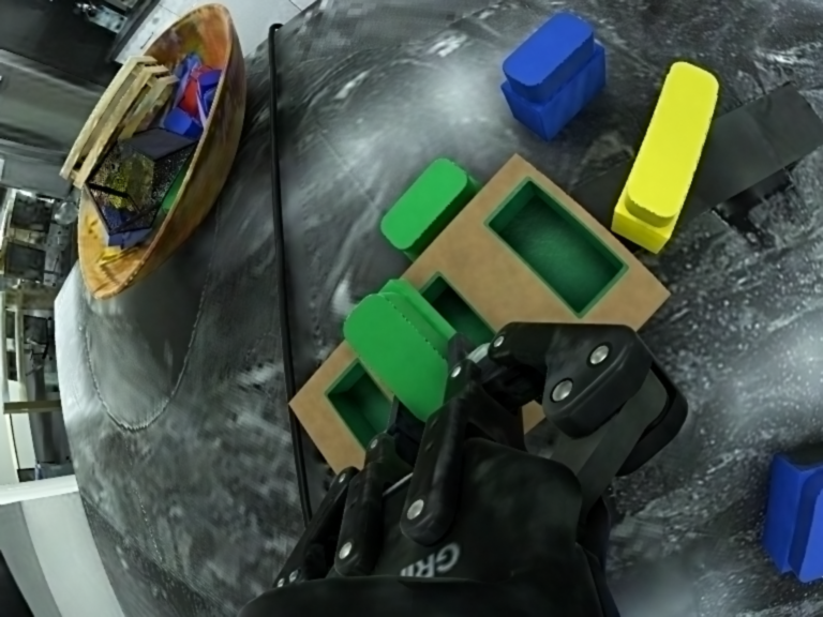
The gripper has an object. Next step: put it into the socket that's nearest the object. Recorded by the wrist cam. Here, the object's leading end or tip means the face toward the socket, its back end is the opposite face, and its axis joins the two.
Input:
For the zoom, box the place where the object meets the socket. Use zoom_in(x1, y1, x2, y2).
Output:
zoom_in(300, 140, 580, 420)
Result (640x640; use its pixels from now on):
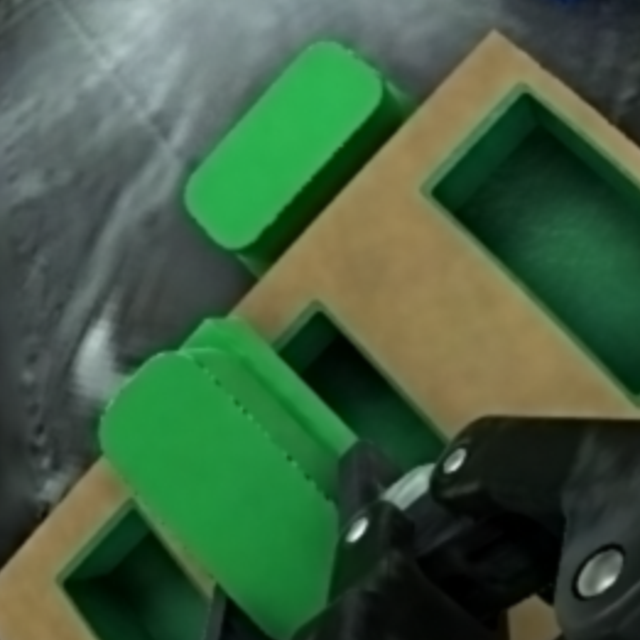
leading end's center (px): (290, 468)
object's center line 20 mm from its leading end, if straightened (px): (249, 470)

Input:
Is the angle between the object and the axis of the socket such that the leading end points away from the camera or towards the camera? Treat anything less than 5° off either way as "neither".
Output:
away

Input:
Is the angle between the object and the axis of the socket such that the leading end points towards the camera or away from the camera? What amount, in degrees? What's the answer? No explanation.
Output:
6° away
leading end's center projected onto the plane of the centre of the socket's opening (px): (308, 467)
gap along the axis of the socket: 10 mm

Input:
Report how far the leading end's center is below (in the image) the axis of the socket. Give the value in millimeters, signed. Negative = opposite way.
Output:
1

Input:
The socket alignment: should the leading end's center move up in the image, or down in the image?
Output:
up
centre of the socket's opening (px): (361, 459)
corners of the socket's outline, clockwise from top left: (319, 308), (511, 518), (403, 616), (227, 406)
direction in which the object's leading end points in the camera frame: [0.33, -0.08, 0.94]

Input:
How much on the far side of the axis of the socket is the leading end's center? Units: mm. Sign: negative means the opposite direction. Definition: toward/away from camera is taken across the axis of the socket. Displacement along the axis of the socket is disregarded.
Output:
13

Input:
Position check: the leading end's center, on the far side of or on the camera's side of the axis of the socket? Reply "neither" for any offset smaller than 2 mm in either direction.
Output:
far side
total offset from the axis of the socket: 13 mm
